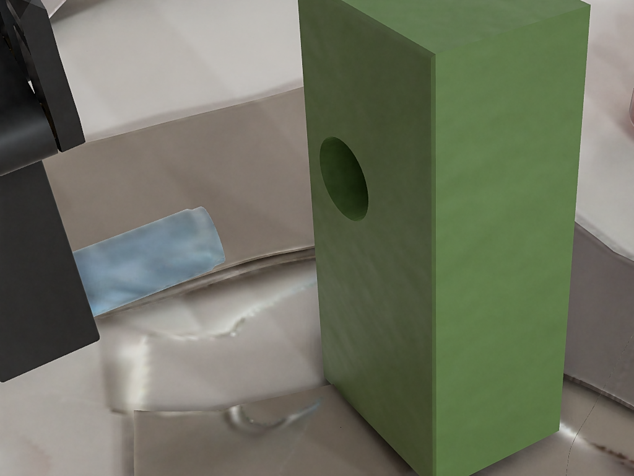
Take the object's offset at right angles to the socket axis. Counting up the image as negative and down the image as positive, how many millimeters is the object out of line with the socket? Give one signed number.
+2 mm

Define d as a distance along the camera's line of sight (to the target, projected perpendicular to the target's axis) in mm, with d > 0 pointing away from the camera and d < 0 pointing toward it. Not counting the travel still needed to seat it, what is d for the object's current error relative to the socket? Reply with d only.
6

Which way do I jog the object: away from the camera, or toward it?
toward

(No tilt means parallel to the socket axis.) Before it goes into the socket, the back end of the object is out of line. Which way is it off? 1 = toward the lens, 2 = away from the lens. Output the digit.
2
